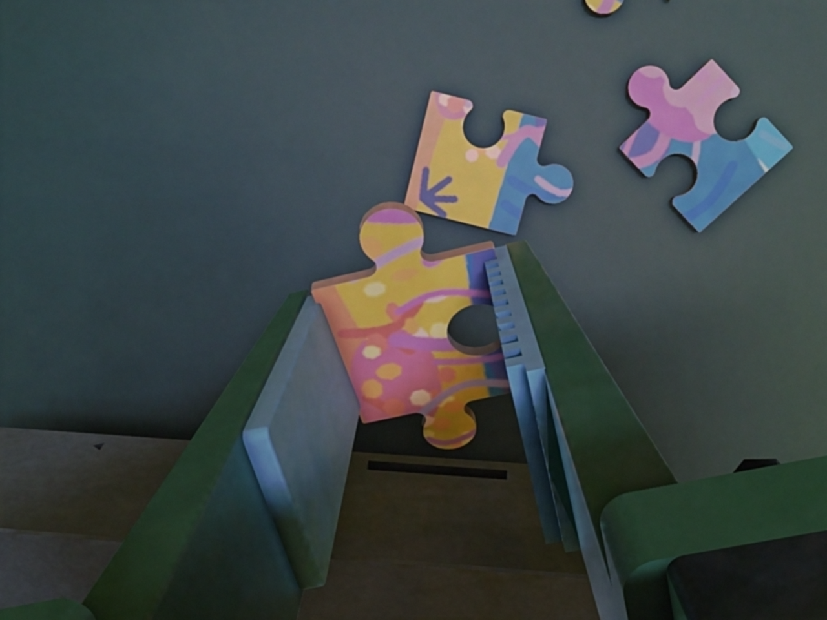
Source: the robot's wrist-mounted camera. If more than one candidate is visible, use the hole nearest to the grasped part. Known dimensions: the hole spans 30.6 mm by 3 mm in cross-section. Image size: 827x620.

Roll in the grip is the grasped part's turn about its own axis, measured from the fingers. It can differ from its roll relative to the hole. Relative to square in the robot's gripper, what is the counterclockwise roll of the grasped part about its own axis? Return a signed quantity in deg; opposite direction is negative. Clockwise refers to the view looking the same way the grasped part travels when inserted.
0
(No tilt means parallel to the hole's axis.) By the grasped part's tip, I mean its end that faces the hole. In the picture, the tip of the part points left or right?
right
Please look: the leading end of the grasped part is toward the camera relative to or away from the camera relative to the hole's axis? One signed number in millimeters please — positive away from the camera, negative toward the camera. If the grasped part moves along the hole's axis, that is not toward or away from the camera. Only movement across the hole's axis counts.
-13.8
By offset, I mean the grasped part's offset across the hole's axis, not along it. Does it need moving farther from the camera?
Yes.
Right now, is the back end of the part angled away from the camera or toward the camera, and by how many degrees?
Toward the camera, 8 degrees
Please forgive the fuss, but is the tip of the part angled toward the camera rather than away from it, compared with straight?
No
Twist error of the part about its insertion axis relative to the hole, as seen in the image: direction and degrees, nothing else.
counterclockwise 6°
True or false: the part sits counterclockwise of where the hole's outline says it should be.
True.
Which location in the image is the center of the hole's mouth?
[436, 469]
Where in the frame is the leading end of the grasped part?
[454, 444]
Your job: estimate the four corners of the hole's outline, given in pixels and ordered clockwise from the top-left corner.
[368, 460], [507, 470], [507, 479], [366, 469]
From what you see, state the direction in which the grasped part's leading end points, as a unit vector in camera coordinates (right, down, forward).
[0.24, 0.80, 0.55]
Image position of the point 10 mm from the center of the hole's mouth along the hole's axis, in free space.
[438, 433]
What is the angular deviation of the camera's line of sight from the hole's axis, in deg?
50°
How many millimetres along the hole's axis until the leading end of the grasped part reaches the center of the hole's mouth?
18.2 mm
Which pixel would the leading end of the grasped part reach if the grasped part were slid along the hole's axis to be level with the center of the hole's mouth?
[450, 516]
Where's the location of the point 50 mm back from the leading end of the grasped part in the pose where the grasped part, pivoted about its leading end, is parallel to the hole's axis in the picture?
[469, 190]
